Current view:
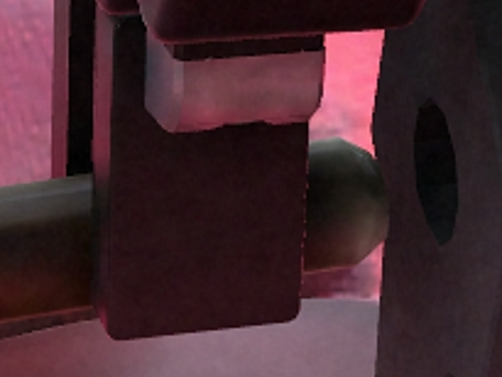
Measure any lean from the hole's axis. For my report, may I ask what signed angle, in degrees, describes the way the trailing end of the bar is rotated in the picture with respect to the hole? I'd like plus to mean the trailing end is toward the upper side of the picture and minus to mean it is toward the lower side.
-3°
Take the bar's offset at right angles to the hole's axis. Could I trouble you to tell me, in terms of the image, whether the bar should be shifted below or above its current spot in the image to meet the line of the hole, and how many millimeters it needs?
Above, 2.2 mm
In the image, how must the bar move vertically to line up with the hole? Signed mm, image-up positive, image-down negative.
+2.2 mm
